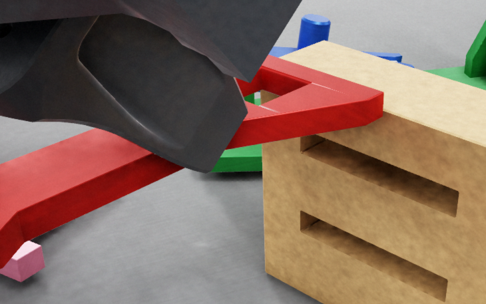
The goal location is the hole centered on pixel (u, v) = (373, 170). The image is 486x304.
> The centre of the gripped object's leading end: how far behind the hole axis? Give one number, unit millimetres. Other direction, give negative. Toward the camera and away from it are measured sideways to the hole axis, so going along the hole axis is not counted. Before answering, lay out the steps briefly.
Leading end at (305, 78), hole at (373, 170)
Gap along the axis ≈ 3.4 mm
Pushed straight in, it lands at (312, 75)
Its miss has a component of 12.1 px away from the viewer
Scale that way ≈ 2.29 px/mm
Offset = 12.1 / 2.29 = 5.3 mm
Answer: 5.3
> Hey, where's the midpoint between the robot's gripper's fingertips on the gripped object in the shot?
(182, 121)
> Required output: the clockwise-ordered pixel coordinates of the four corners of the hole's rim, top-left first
(300, 128), (459, 191), (455, 218), (300, 152)
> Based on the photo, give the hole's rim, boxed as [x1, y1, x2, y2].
[300, 128, 459, 218]
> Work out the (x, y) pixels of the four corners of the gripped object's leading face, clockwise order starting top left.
(236, 43), (384, 91), (383, 117), (237, 66)
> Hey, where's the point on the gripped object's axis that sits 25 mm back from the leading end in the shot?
(248, 102)
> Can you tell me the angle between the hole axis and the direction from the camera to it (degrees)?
45°
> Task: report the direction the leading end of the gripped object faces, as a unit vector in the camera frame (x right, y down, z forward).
[0.63, -0.39, 0.67]
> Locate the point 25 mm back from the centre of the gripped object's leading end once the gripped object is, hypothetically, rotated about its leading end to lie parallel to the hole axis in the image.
(247, 102)
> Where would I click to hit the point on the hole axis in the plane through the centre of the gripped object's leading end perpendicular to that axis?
(367, 174)
